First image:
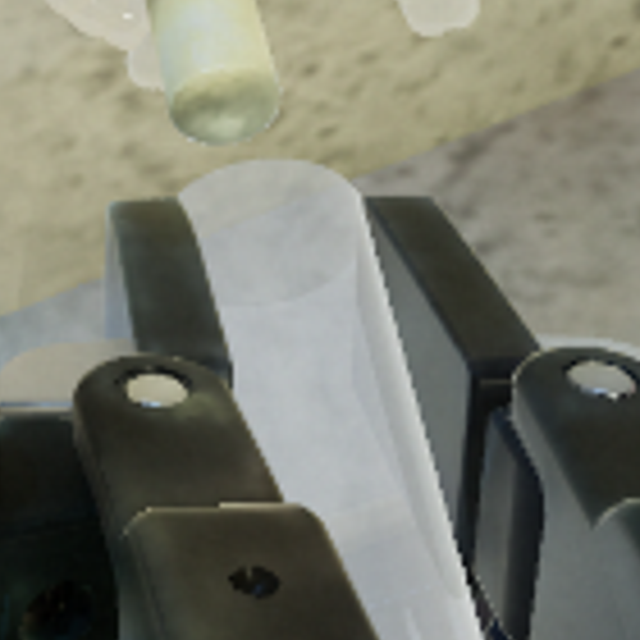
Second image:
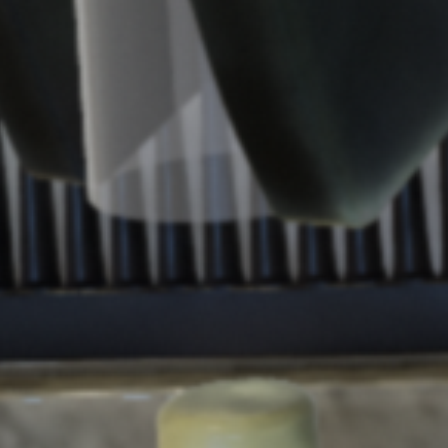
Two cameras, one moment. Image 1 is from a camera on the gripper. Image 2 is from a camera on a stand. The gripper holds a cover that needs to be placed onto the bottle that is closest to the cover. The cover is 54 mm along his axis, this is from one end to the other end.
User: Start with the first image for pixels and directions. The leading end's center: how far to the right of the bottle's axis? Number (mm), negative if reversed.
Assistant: +0.4
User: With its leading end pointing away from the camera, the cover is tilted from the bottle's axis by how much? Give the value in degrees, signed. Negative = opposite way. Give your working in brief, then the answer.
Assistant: If it were straight, the cover would be seen about 49° from end-on
It's seen about 46° from end-on
Its rear end leans 49 - 46 = 3° nearer to the camera, so its leading end points further from the camera
So: +3
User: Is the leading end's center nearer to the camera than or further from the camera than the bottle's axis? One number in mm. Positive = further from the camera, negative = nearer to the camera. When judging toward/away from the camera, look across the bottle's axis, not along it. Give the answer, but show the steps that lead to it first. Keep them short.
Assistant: The first image: leading end at (260, 234), bottle at (226, 110)
The second image: leading end at (229, 184), bottle at (236, 398)
Let g be the gap along the axis, d the offset away from the first image's camera, and s the offset to the right in the first image
s ≈ 0.4 mm
In the first image it looks 12.9 mm out along the axis: 0.71 g + 0.71 d = 12.9
In the second image it looks 15.8 mm out along the axis: 0.95 g + 0.27 d + 0.13 s = 15.8
Solving: g = 15.9 mm, d = 2.2 mm
So: +2.2
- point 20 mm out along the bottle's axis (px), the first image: (259, 251)
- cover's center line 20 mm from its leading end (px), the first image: (294, 392)
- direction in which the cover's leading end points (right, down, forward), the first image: [-0.02, -0.63, 0.78]
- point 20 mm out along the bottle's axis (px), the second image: (217, 137)
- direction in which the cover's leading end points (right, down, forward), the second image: [0.07, 0.99, 0.13]
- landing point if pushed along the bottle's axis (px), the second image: (244, 388)
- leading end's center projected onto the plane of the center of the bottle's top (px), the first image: (234, 124)
